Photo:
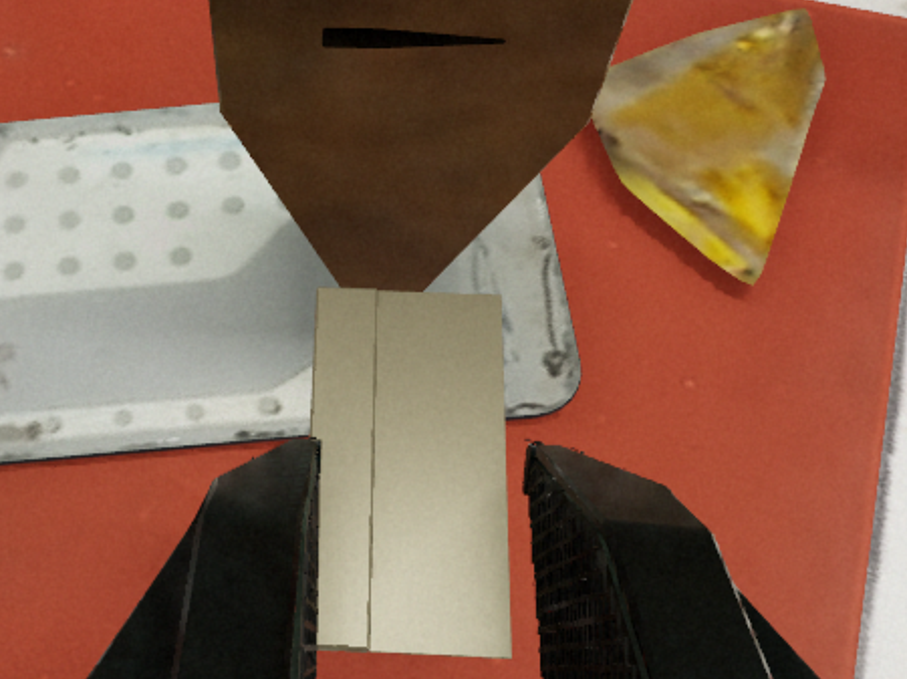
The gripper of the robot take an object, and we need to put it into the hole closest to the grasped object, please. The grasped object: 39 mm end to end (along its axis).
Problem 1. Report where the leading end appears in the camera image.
x=408, y=292
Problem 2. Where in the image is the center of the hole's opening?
x=413, y=39
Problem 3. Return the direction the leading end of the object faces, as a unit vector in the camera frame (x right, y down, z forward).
[0.06, -0.92, 0.38]
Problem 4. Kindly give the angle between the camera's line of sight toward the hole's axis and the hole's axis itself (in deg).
45.2°
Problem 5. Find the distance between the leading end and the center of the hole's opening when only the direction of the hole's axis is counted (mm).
33 mm
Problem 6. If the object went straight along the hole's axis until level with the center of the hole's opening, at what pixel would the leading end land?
x=411, y=51
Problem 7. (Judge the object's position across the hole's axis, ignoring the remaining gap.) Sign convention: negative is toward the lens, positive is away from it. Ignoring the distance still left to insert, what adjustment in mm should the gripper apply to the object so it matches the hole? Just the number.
-2
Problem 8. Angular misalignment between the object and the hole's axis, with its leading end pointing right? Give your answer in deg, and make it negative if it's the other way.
-0.1
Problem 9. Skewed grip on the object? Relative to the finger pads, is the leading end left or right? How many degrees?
Right, 0.5°
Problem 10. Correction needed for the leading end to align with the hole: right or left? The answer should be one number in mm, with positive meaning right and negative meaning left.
0
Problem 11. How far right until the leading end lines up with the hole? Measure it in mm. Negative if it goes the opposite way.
0
